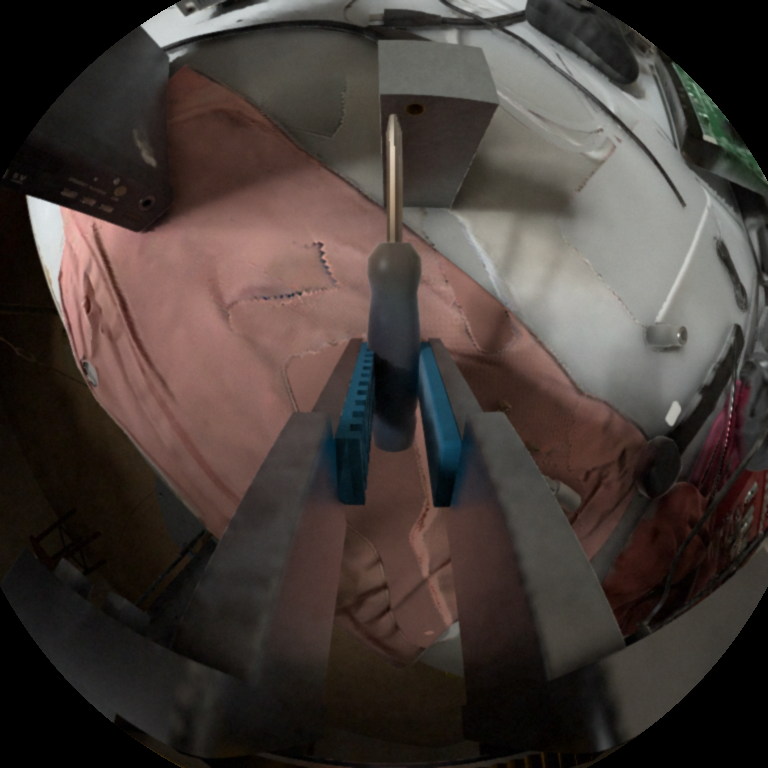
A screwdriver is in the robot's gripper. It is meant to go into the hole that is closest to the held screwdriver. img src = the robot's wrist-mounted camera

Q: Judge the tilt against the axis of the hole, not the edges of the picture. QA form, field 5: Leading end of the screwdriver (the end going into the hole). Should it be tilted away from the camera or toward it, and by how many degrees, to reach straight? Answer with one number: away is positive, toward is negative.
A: 20°
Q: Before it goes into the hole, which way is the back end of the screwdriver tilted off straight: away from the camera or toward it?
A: The back end is tilted 20° away from the camera.
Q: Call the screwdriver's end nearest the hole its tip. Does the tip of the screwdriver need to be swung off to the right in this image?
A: No.
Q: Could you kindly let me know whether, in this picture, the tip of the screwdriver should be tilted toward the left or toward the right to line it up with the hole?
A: The tip should be tilted toward the left.
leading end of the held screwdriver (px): (393, 114)
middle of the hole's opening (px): (415, 109)
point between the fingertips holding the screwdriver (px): (395, 365)
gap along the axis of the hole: 1.8 mm
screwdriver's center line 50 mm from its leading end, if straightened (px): (399, 294)
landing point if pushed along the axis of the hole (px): (393, 109)
